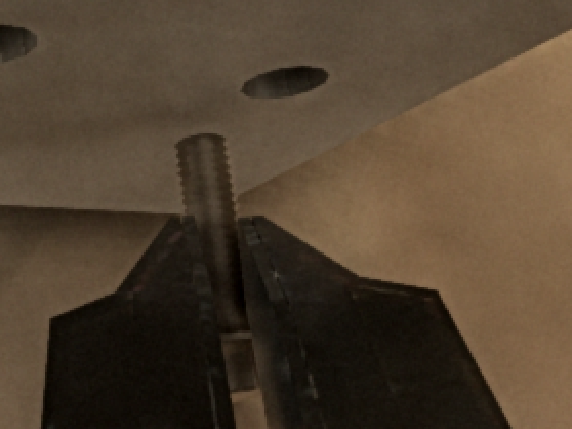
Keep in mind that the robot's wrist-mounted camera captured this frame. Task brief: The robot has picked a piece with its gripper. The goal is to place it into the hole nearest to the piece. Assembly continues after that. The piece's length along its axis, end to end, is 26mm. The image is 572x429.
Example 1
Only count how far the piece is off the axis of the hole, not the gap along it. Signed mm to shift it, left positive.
-9.6 mm

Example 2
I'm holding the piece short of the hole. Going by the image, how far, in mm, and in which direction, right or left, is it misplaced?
9.6 mm, left

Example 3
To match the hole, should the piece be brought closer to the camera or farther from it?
Closer

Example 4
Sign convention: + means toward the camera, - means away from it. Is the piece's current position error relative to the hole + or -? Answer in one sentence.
The error is -.

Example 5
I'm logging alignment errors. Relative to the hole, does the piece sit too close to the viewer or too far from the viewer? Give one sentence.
It sits too far from the viewer.
